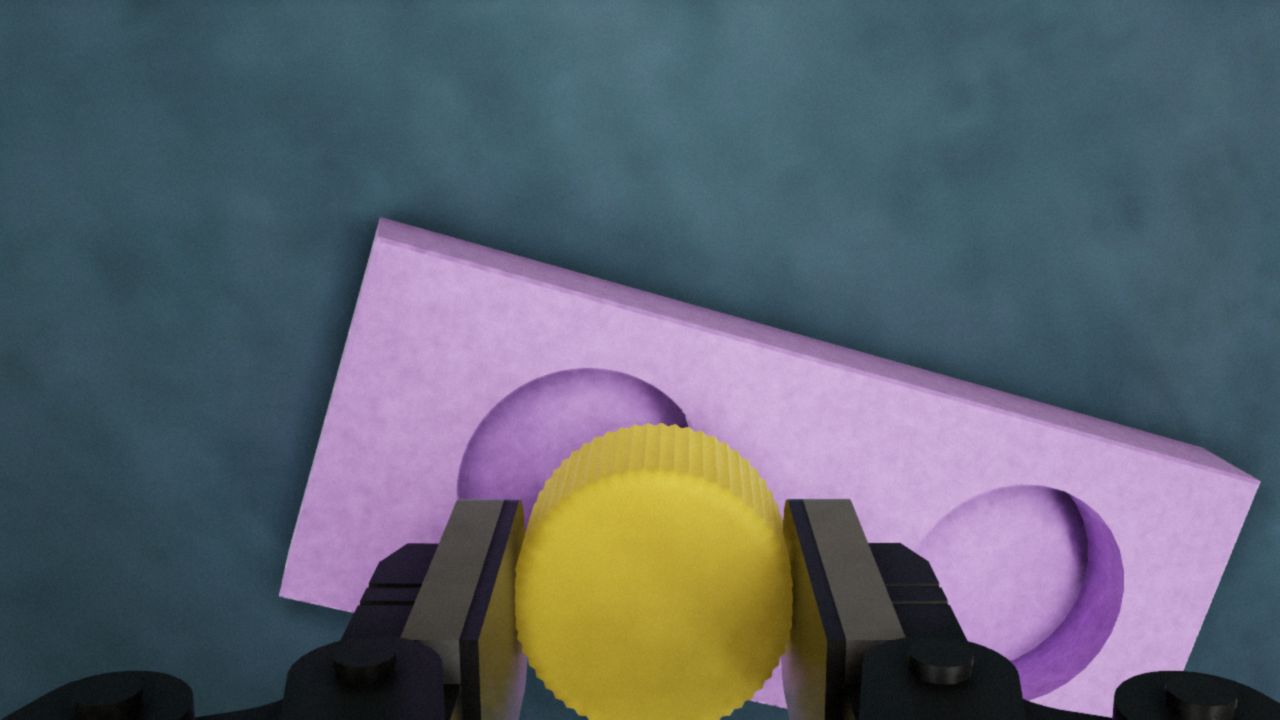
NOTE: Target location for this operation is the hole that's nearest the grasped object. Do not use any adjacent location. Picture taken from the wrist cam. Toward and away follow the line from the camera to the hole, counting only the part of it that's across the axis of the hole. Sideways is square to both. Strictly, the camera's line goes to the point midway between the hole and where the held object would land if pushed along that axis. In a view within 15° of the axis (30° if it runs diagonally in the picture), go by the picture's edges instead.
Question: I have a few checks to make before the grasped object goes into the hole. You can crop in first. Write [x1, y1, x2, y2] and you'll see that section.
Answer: [290, 90, 920, 720]
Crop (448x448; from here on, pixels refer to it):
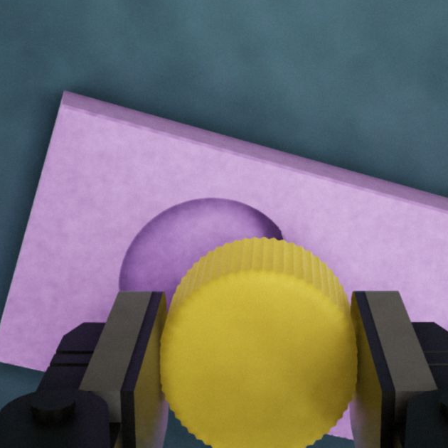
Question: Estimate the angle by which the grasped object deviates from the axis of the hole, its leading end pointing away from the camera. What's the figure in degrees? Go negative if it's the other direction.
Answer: 5
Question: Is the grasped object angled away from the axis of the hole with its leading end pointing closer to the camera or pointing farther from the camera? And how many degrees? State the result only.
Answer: farther, 5°
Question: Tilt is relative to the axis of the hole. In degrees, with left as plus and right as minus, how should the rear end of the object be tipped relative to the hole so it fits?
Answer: -9°
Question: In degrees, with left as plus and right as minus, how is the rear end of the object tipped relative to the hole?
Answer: +9°
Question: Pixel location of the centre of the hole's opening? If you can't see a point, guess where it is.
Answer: (209, 285)
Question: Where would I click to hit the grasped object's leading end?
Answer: (260, 325)
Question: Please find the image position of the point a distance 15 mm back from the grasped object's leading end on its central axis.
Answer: (258, 359)
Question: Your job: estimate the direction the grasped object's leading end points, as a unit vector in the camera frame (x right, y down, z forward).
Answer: [0.03, -0.21, 0.98]
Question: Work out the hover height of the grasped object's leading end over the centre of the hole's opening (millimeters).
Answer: 21.4 mm
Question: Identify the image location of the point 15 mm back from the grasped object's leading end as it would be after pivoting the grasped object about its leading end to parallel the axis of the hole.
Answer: (276, 362)
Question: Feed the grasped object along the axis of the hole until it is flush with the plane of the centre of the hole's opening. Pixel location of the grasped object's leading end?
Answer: (241, 281)
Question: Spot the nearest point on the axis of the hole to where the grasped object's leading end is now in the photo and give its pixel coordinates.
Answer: (224, 329)
